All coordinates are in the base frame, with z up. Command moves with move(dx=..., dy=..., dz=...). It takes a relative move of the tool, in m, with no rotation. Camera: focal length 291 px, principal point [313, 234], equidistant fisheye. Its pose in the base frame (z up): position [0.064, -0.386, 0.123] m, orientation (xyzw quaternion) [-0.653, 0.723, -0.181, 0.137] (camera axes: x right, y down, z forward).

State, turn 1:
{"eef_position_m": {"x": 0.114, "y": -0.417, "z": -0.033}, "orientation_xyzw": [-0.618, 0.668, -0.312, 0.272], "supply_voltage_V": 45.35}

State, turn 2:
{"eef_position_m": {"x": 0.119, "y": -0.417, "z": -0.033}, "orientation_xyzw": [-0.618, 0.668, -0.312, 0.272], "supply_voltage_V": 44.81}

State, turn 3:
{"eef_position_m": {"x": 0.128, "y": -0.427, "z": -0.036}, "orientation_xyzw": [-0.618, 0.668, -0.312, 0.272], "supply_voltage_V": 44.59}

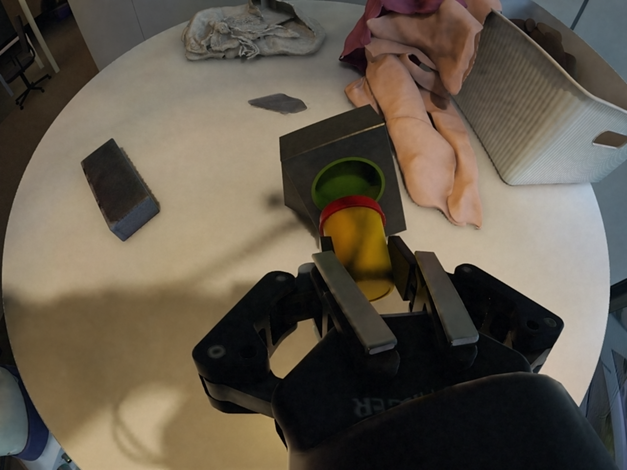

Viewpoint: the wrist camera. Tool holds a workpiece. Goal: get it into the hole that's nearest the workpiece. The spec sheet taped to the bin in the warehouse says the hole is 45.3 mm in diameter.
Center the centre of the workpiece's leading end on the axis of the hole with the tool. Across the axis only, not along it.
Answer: move(dx=0.005, dy=0.001, dz=0.016)

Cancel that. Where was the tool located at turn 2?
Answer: {"x": 0.119, "y": -0.417, "z": -0.033}

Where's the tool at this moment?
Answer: {"x": 0.128, "y": -0.427, "z": -0.036}
